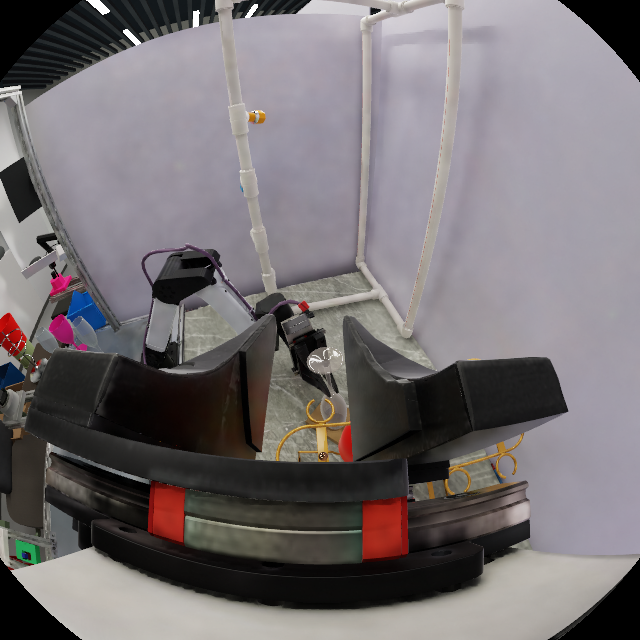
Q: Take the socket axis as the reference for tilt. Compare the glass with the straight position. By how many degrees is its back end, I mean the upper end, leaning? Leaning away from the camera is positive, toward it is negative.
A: +8°
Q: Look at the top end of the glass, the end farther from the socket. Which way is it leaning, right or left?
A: Left
